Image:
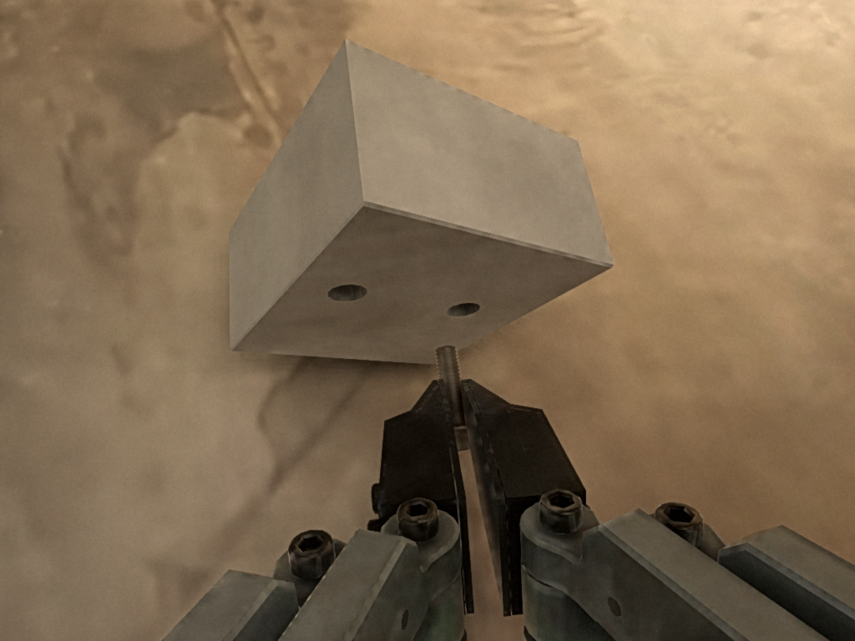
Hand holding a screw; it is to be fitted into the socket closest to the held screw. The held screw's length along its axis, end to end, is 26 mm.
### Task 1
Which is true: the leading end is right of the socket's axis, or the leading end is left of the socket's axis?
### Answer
left

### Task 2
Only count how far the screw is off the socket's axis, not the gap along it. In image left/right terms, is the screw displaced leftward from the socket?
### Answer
Yes

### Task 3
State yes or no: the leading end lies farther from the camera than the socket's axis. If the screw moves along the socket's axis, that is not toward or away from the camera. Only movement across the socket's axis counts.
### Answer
no

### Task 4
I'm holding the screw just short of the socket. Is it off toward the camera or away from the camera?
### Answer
It's off toward the camera.

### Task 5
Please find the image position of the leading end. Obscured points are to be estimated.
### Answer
x=445, y=348

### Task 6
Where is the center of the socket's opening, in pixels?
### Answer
x=463, y=309

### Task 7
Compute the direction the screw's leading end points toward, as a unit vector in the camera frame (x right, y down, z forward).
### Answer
[-0.13, -0.93, 0.35]

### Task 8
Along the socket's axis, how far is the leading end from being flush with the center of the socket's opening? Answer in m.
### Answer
0.0109 m

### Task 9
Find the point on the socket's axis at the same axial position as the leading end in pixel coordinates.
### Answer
x=470, y=348

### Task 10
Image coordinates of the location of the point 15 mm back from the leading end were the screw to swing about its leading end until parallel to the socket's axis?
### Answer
x=454, y=405

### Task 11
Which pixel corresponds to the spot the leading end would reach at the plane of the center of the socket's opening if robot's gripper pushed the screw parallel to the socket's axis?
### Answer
x=439, y=309
